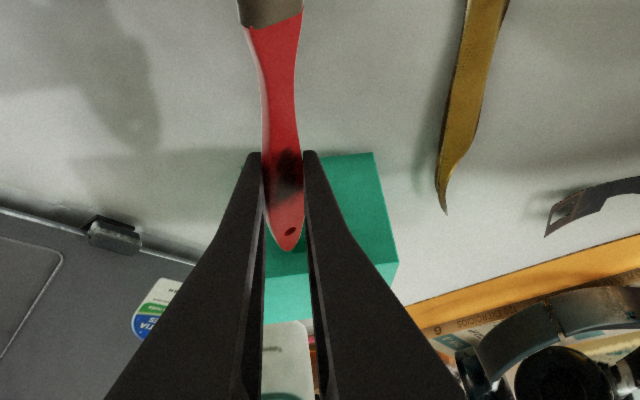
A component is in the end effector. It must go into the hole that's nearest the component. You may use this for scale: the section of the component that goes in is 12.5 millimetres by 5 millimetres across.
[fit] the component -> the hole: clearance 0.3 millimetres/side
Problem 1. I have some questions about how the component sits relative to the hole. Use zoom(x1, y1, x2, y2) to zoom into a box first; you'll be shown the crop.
zoom(240, 150, 390, 300)
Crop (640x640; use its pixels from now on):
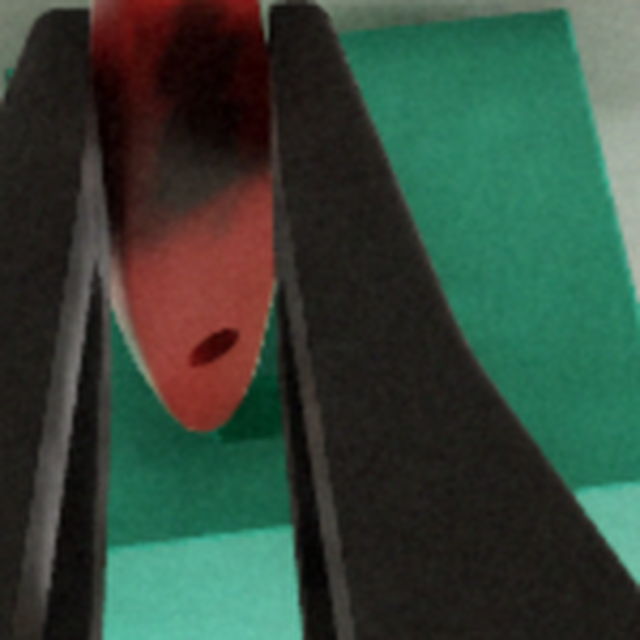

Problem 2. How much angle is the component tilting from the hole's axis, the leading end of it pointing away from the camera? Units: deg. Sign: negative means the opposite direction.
0

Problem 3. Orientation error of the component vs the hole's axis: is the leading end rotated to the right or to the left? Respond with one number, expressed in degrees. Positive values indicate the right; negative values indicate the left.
-1

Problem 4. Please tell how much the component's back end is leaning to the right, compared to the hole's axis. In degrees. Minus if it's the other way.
1

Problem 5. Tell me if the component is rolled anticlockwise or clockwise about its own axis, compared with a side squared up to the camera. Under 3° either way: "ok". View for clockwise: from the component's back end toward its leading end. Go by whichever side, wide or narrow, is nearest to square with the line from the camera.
anticlockwise

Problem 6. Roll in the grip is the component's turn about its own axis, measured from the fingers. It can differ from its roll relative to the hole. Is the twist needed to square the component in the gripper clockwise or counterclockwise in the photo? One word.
clockwise

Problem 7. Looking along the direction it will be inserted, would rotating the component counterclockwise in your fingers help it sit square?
No

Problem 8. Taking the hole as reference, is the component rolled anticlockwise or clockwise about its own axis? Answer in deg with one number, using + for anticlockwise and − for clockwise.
24

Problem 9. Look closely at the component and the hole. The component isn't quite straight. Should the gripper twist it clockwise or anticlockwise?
clockwise

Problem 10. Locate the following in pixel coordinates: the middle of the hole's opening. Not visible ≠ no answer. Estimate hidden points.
(289, 403)

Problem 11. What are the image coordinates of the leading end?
(202, 407)

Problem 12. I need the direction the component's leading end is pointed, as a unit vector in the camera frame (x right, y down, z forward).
[-0.02, 0.51, 0.86]

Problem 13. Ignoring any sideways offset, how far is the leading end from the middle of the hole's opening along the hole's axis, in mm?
2.1 mm

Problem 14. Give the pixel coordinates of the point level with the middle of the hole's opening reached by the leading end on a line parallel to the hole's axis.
(203, 418)
